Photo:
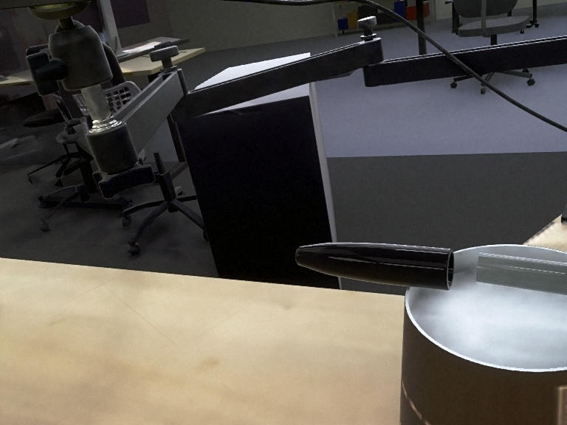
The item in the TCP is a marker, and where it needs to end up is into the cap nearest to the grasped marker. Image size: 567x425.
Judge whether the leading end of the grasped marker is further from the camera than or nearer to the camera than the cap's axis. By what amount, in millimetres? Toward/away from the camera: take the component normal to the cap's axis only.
Nearer, 1 mm

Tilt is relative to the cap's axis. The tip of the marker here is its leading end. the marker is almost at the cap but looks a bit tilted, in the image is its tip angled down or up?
its tip is angled up.

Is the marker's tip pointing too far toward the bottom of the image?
No

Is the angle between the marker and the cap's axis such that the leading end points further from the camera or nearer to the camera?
Nearer
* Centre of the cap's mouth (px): x=450, y=269
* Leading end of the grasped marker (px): x=478, y=266
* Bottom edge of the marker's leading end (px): x=476, y=282
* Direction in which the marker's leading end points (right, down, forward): [-0.91, -0.10, 0.41]

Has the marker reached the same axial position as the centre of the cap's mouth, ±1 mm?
No
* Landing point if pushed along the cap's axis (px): x=450, y=264
